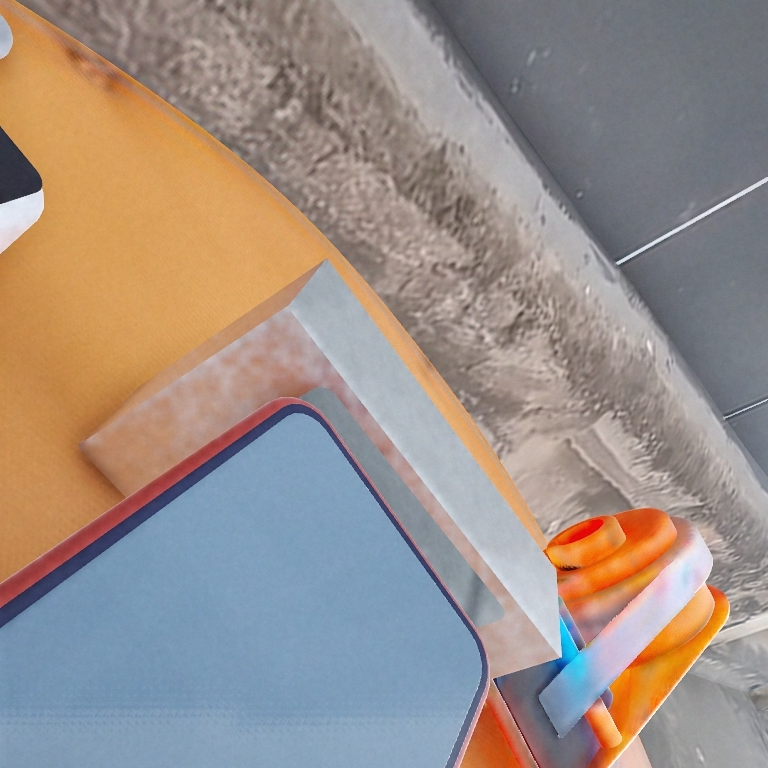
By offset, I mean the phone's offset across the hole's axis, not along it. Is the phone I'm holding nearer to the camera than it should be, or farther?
It's nearer than it should be.

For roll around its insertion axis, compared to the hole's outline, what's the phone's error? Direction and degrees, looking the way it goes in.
Counterclockwise 5.0°

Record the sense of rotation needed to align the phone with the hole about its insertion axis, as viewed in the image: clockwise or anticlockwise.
clockwise

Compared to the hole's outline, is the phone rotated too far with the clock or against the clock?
against

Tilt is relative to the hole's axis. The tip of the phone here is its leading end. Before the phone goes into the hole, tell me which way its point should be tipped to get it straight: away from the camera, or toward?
Toward

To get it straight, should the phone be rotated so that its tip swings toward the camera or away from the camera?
Toward the camera

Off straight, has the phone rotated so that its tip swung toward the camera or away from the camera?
Away from the camera

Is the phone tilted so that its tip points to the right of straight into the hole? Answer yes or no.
yes

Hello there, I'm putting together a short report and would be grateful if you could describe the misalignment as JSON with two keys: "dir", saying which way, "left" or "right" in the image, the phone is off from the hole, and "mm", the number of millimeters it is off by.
{"dir": "left", "mm": 3}

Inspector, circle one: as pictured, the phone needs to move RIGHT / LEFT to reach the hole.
Right

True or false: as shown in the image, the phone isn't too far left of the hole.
False
